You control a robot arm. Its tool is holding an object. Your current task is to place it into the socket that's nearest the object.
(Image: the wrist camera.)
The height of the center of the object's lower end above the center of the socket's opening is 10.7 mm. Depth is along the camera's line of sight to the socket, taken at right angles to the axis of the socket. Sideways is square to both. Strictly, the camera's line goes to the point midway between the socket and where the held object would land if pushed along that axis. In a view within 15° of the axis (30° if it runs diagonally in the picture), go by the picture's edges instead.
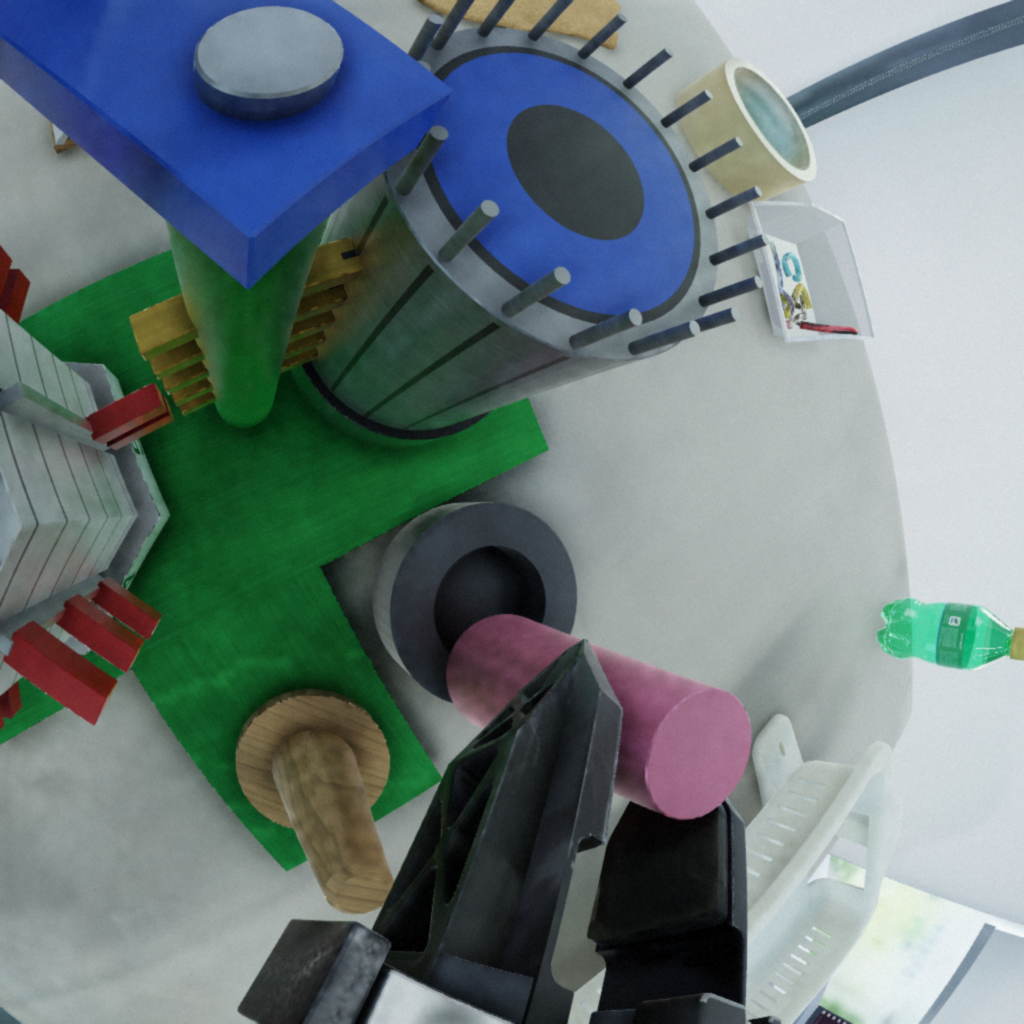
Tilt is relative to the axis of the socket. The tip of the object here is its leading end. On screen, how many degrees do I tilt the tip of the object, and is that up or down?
3°, up

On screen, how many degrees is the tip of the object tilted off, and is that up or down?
3°, down

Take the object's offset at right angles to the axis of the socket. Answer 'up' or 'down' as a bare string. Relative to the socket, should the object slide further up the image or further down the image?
up

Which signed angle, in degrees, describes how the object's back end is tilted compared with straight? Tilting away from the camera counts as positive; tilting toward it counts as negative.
-12°

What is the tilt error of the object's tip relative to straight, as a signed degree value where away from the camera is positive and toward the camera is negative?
+12°
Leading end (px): [505, 673]
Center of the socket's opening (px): [492, 608]
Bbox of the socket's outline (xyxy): [434, 546, 545, 668]
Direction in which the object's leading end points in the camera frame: [-0.34, 0.14, 0.93]
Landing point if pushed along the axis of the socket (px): [491, 665]
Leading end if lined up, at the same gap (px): [506, 613]
